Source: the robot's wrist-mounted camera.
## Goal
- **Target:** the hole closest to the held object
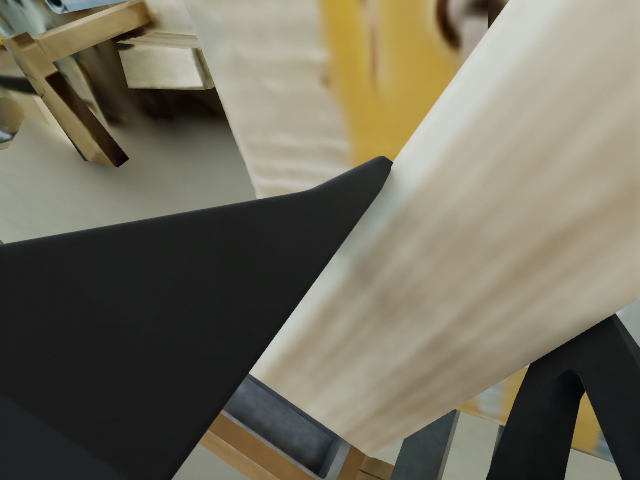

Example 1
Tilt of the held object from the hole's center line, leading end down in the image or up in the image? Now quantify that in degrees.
down, 6 degrees

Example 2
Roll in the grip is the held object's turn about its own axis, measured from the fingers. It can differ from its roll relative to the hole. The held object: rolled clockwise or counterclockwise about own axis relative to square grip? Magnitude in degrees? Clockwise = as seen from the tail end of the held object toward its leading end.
clockwise, 1 degree

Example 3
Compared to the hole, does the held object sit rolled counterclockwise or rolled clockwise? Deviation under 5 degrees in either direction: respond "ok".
ok

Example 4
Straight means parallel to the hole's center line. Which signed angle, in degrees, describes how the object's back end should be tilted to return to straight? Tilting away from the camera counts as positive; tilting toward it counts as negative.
-8°

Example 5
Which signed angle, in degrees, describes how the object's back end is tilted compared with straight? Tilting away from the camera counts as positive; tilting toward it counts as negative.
+8°

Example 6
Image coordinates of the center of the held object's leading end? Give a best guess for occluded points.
[316, 397]

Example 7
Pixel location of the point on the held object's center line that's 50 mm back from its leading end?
[401, 318]

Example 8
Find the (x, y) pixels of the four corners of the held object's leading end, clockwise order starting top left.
[264, 339], [384, 422], [371, 460], [242, 371]

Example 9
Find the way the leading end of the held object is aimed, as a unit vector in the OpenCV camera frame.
[-0.42, 0.62, 0.66]

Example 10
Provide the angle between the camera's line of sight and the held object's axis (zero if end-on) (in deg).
34 degrees

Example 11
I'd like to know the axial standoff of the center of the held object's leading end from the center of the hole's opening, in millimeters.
36.5 mm

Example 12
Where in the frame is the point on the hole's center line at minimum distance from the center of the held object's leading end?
[314, 397]

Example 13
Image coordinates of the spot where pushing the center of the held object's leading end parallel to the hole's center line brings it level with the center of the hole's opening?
[280, 418]

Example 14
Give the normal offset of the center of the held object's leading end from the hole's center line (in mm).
0.7 mm
